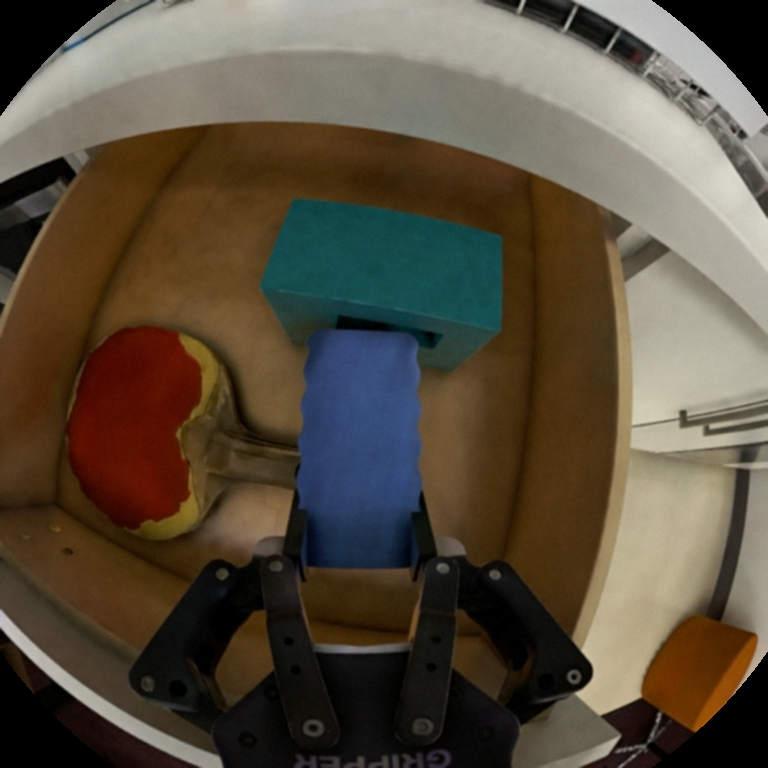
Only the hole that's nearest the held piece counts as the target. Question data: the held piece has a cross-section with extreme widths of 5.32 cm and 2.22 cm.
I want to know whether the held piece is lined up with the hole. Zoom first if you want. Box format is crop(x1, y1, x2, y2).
crop(100, 240, 530, 670)
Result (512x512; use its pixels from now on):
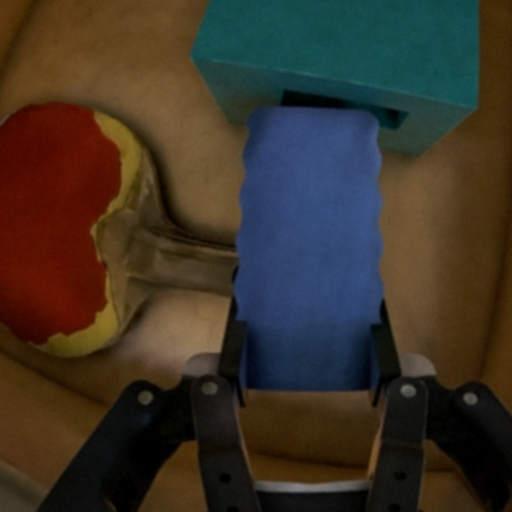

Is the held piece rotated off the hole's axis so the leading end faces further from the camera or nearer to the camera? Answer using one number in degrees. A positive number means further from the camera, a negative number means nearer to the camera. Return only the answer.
6

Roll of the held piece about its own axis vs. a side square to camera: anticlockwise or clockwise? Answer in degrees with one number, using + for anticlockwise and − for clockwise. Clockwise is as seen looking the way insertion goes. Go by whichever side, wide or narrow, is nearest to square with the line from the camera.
-1

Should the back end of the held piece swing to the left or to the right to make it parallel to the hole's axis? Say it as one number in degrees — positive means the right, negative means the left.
-8

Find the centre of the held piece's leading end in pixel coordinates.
(312, 117)

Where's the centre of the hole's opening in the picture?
(340, 110)

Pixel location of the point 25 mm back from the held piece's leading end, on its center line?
(310, 174)

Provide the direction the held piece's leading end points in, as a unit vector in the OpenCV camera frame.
[0.01, -0.95, 0.31]

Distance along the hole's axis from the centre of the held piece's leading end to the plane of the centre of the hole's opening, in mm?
6 mm

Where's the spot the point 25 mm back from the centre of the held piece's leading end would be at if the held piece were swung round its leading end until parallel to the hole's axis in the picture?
(301, 175)

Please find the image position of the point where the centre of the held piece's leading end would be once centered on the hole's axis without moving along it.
(338, 123)

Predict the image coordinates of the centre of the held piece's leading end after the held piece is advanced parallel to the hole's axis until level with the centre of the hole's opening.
(314, 104)
